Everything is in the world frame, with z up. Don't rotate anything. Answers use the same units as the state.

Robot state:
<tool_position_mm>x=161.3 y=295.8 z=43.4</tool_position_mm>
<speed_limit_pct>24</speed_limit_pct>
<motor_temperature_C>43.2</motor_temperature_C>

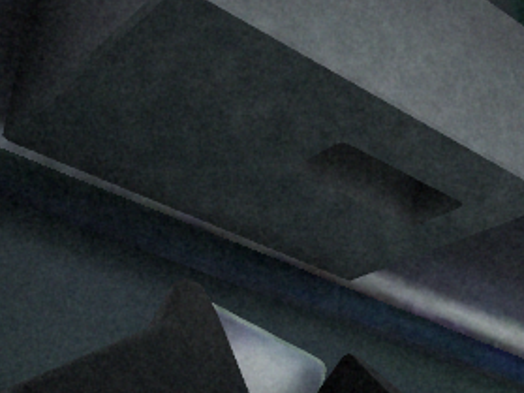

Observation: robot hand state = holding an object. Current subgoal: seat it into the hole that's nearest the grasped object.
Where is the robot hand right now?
x=161.3 y=295.8 z=43.4

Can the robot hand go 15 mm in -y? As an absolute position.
x=161.3 y=280.8 z=43.4
